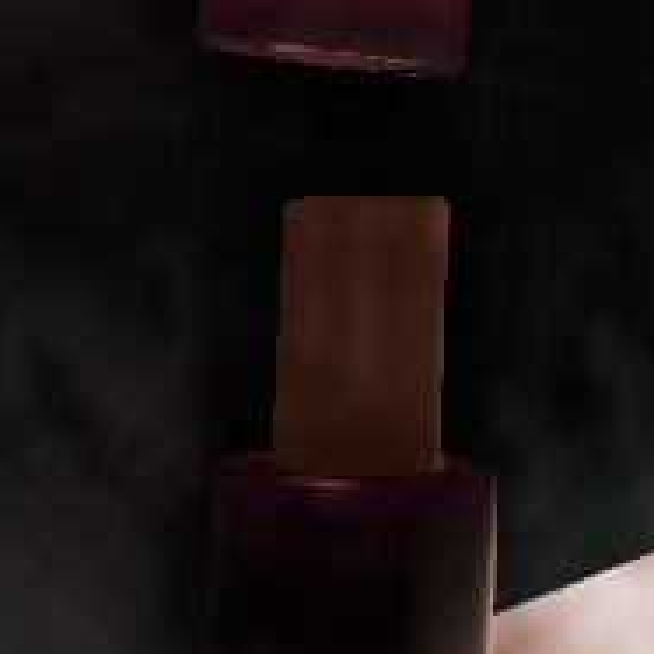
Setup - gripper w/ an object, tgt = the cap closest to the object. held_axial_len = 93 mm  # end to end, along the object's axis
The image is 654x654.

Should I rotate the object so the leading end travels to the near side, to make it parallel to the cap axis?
yes
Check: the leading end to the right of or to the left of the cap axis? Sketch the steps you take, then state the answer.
Leading end at (365, 198), cap at (327, 60)
Gap along the axis ≈ 8.9 mm
Pushed straight in, it lands at (386, 63)
Its miss has a component of 58.8 px right
Scale that way ≈ 14.25 px/mm
Offset = 58.8 / 14.25 = 4.1 mm
Answer: right
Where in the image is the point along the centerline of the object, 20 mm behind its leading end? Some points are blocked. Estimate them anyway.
(355, 474)
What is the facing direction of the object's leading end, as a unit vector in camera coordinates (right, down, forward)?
[0.00, -0.96, -0.27]
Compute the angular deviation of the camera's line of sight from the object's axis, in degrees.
87
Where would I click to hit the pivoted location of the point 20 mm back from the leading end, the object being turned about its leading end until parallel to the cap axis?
(323, 467)
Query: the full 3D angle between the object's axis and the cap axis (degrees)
8
